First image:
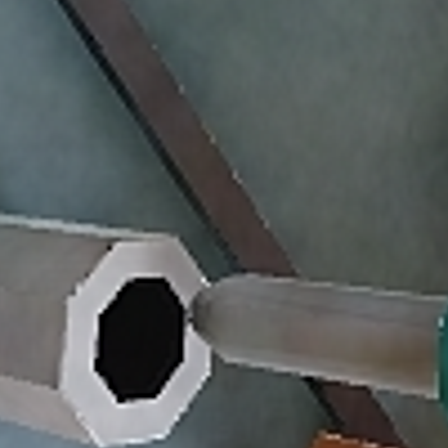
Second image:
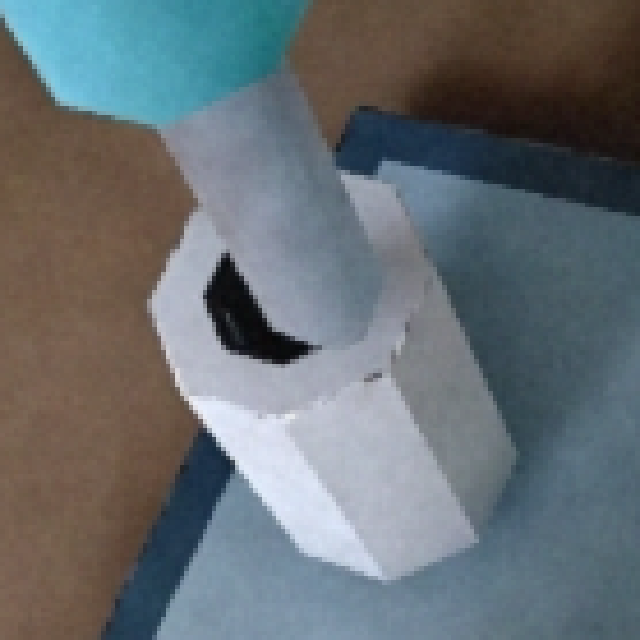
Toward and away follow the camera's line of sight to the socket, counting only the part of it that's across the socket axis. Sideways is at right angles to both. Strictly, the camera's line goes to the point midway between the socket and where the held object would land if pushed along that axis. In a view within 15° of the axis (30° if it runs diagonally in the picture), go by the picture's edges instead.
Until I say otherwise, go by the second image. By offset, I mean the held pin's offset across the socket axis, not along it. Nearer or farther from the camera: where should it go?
farther

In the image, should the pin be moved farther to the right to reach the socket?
No

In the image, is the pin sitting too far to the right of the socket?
Yes

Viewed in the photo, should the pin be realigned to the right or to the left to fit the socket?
Left
